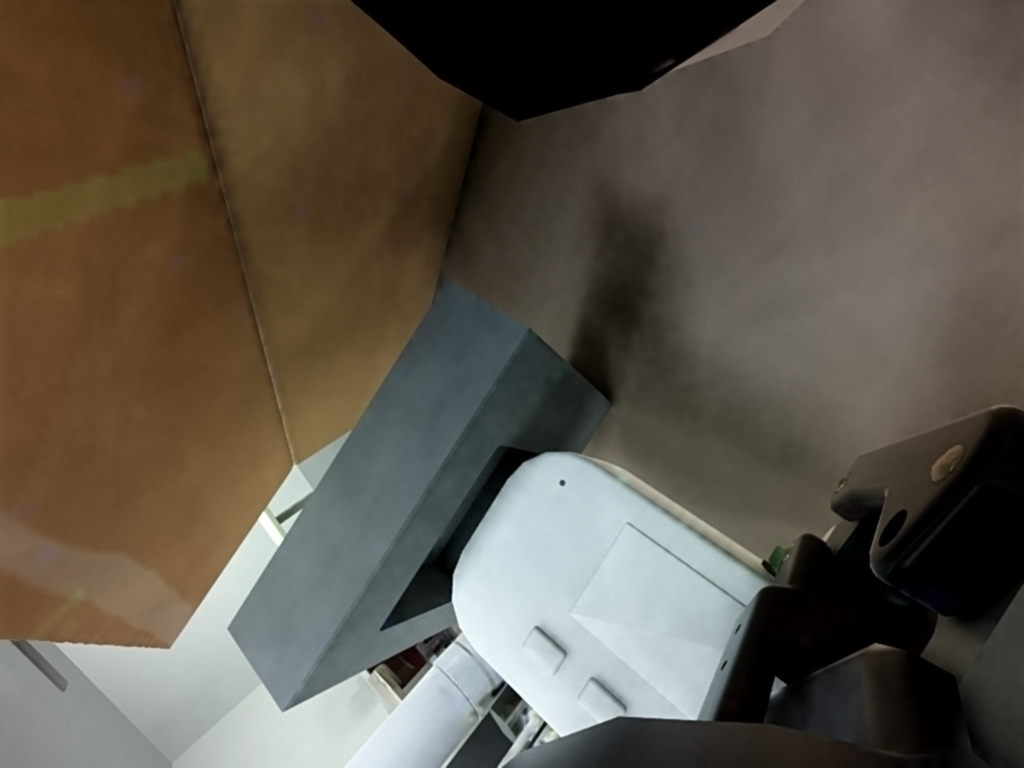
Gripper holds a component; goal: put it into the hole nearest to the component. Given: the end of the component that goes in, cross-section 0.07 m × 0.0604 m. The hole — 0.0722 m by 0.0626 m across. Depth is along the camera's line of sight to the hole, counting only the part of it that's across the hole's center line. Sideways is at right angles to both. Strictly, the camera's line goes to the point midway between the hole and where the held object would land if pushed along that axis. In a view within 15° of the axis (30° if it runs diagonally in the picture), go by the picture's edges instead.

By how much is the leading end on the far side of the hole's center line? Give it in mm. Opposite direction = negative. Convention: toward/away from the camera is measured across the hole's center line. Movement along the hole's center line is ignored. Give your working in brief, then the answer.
Leading end at (516, 511), hole at (481, 531)
Gap along the axis ≈ 5.2 mm
Pushed straight in, it lands at (506, 503)
Its miss has a component of 2.4 px away from the camera
Scale that way ≈ 0.81 px/mm
Offset = 2.4 / 0.81 = 3.0 mm
So: +3.0

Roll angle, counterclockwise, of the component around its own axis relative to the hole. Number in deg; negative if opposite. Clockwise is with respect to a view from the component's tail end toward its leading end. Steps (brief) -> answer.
Across its leading end, its midline runs from (487, 558) to (546, 464)
Matched to the hole, that would run from (487, 558) to (546, 464)
So it's rolled about 0°
So: 0

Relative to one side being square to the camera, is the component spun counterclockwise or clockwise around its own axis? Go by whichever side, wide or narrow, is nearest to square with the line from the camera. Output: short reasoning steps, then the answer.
Across its leading end, its midline runs from (487, 558) to (546, 464)
Square to the camera, that would run from (482, 558) to (550, 466)
So it's rolled about 15° counterclockwise
So: Counterclockwise

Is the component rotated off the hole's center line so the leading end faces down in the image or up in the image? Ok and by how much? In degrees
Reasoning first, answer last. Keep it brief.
Leading end at (516, 511)
50 mm back along its center line: (629, 600)
If it were straight, that would be at (628, 602)
The difference has a component of 2.1 px up in the image
At about 3.02 px/mm, that's 2.1 / 3.02 = 0.7 mm
Its tail end leans asin(0.7 / 50) = 1° that way, so its leading end points down in the image
So: Down, 1 deg

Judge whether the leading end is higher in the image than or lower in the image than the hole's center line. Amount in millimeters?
Higher, 14.3 mm
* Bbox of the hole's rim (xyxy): [377, 444, 557, 632]
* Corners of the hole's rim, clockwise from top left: (499, 444), (557, 457), (468, 594), (377, 632)
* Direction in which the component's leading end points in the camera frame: [-0.76, -0.49, 0.43]
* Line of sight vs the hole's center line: 72 deg
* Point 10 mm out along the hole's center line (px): (500, 549)
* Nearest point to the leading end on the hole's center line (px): (491, 540)
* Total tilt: 1 deg
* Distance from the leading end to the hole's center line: 14.6 mm
